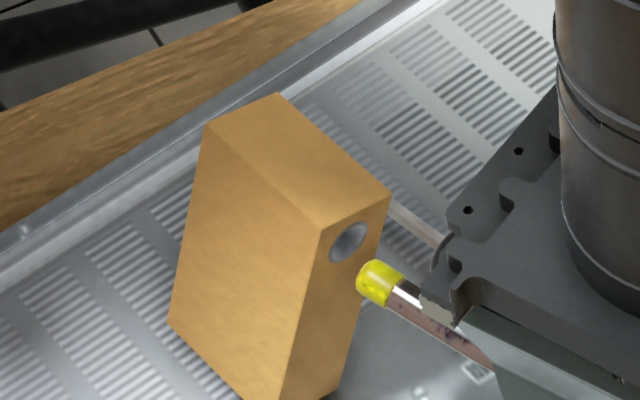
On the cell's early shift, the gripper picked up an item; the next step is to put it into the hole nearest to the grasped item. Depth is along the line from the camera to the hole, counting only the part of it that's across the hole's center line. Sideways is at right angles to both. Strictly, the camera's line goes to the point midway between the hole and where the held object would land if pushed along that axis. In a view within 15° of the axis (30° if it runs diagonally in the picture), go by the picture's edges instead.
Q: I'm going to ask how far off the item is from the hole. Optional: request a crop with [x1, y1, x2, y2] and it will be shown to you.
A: [310, 190, 500, 380]
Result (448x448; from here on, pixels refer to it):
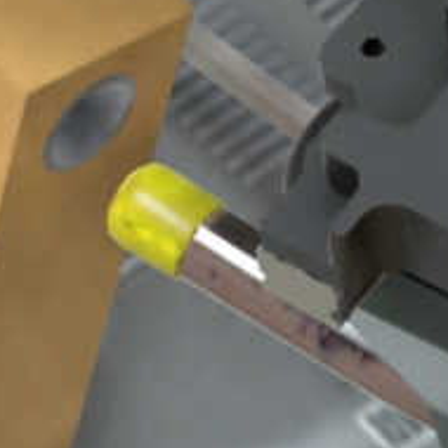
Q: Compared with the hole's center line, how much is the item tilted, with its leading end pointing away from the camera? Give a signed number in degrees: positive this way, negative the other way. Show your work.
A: If it were straight, the item would be seen about 65° from end-on
It's seen about 71° from end-on
Its rear end leans 71 - 65 = 6° away from the camera, so its leading end points towards the camera
Answer: -6
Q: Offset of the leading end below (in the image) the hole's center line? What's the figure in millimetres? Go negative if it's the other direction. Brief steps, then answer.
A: Leading end at (126, 195), hole at (90, 123)
Gap along the axis ≈ 9.1 mm
Pushed straight in, it lands at (73, 147)
Its miss has a component of 28.7 px down in the image
Scale that way ≈ 8.74 px/mm
Offset = 28.7 / 8.74 = 3.3 mm
Answer: +3.3
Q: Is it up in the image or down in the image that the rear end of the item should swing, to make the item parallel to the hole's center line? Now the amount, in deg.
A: down, 10 degrees
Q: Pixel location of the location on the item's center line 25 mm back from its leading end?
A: (306, 307)
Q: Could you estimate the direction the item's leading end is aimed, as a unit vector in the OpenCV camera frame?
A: [-0.80, -0.49, 0.35]
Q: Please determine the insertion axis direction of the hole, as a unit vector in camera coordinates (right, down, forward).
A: [-0.66, -0.59, 0.46]
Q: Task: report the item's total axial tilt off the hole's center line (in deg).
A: 12 degrees
